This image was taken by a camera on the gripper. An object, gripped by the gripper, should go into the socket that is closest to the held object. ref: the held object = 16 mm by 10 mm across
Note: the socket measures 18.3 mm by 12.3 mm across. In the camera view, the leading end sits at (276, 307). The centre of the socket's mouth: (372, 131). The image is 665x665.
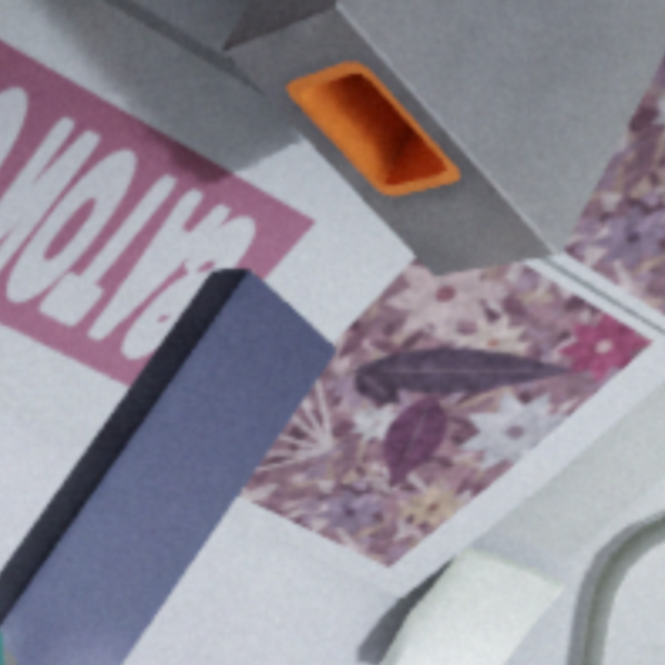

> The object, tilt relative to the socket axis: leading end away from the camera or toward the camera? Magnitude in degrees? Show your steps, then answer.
If it were straight, the object would be seen about 62° from end-on
It's seen about 72° from end-on
Its back end leans 72 - 62 = 10° away from the camera, so its leading end points toward the camera
=> 10 degrees toward
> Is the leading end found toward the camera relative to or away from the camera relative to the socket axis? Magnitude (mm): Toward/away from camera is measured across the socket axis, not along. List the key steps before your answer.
Leading end at (276, 307), socket at (372, 131)
Gap along the axis ≈ 29.4 mm
Pushed straight in, it lands at (382, 123)
Its miss has a component of 11.9 px toward the camera
Scale that way ≈ 4.72 px/mm
Offset = 11.9 / 4.72 = 2.5 mm
=> 2.5 mm toward
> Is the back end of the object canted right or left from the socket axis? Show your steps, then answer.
Leading end at (276, 307)
30 mm back along its center line: (133, 512)
If it were straight, that would be at (156, 513)
The difference has a component of 20.0 px left
At about 8.73 px/mm, that's 20.0 / 8.73 = 2.3 mm
Its back end leans asin(2.3 / 30) = 4° that way, so its leading end points right
=> left
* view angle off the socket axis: 56 degrees
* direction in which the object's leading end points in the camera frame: [0.57, -0.81, 0.14]
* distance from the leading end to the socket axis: 2.6 mm
